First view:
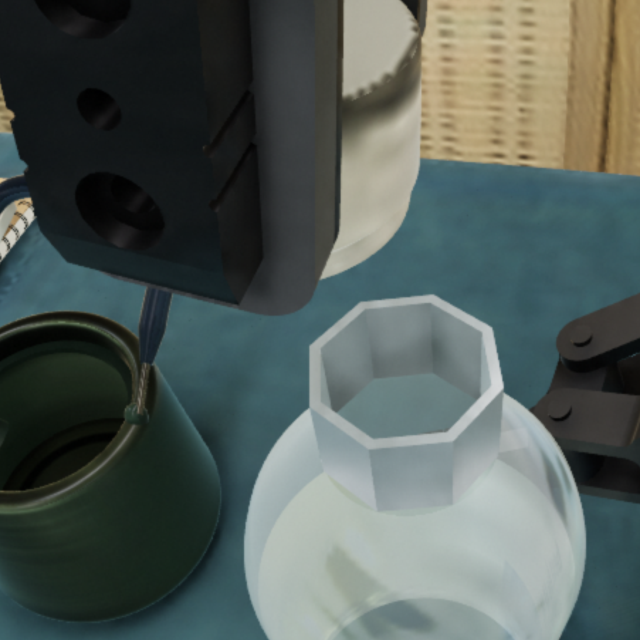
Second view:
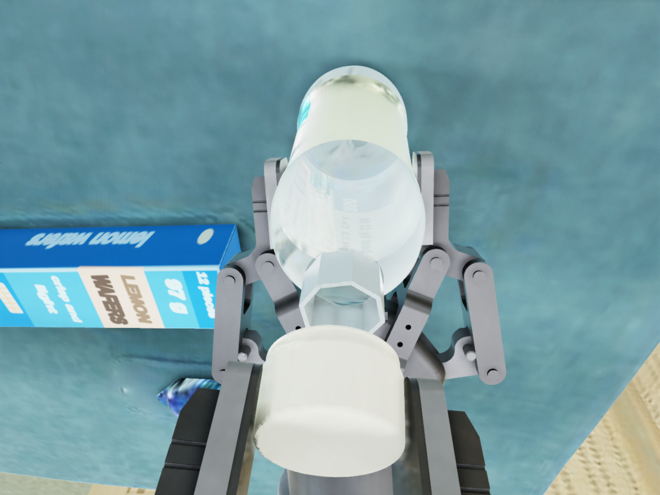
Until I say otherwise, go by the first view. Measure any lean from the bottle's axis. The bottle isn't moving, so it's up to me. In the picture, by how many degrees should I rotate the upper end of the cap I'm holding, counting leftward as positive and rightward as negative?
7°
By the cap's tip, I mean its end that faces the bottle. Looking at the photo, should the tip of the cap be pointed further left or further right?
It should be pointed further right.
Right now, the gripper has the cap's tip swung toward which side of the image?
Left
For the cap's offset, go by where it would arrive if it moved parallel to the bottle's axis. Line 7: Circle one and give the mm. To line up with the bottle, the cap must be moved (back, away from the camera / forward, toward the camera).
Forward, toward the camera, 2.1 mm
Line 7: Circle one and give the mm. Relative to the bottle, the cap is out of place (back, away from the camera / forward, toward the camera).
Back, away from the camera, 2.1 mm
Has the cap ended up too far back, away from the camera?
Yes
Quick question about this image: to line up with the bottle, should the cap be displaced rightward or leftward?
It should be displaced rightward.
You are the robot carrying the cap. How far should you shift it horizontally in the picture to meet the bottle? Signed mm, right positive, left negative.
+12.4 mm
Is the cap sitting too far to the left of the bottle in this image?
Yes
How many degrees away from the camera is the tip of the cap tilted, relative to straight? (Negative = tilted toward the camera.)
2°
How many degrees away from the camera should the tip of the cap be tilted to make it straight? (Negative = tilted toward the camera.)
-2°
